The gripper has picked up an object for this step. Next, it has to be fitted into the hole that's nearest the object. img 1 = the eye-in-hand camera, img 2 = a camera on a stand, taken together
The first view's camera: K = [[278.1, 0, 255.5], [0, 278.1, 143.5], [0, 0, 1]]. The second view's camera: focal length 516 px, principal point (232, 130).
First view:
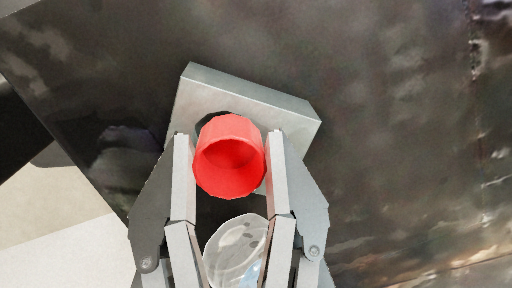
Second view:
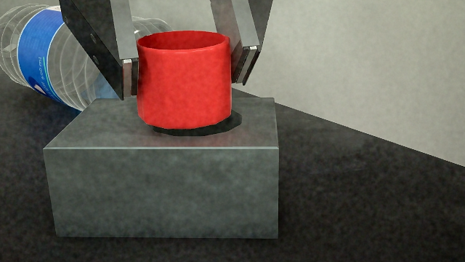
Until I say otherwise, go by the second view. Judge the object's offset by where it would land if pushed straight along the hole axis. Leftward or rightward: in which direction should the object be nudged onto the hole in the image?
Rightward

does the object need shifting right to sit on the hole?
yes

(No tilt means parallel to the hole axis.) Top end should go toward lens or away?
away

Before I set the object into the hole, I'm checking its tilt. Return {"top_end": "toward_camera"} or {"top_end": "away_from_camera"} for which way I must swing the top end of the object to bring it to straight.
{"top_end": "away_from_camera"}
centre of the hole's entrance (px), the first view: (223, 140)
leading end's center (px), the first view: (230, 143)
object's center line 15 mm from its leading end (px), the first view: (230, 155)
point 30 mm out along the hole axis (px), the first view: (221, 170)
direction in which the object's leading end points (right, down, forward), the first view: [-0.08, -0.43, 0.90]
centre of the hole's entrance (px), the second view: (195, 119)
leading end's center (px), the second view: (185, 113)
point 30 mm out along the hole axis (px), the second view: (191, 42)
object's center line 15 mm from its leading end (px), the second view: (183, 75)
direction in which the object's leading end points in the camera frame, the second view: [0.02, 0.92, 0.39]
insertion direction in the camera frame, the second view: [0.02, 0.94, 0.34]
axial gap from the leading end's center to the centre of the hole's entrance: 3 mm
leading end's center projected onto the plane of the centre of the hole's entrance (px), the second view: (186, 121)
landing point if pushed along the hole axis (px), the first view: (230, 140)
